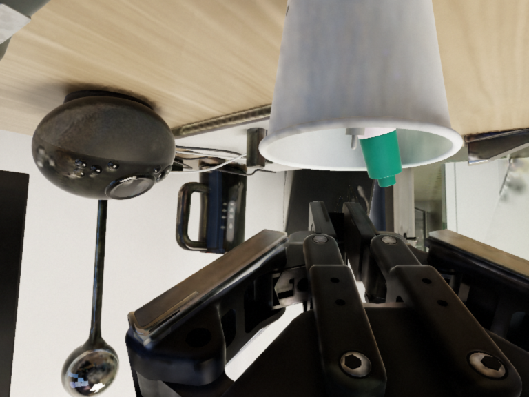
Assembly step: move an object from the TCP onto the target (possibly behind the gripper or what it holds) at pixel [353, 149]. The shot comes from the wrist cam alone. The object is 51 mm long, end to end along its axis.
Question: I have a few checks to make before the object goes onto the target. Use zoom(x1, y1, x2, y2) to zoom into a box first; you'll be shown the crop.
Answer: zoom(260, 120, 390, 250)
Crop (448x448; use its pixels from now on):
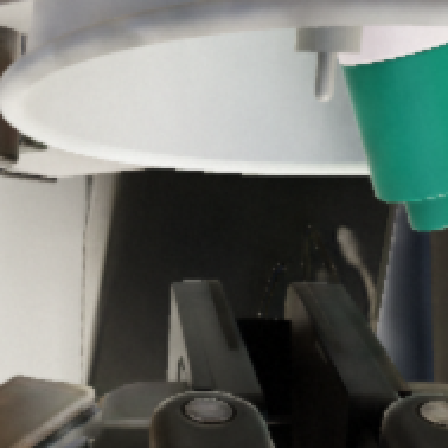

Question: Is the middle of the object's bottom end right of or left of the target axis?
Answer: Left

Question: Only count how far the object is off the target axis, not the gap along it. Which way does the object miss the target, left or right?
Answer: left

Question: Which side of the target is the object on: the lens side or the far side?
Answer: the far side

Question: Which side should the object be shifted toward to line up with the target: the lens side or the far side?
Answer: the lens side
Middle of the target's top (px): (323, 100)
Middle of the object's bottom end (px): (251, 320)
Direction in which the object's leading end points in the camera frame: [0.01, -1.00, 0.10]
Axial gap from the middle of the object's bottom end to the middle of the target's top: 30.8 mm
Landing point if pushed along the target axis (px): (251, 106)
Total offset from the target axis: 10.3 mm
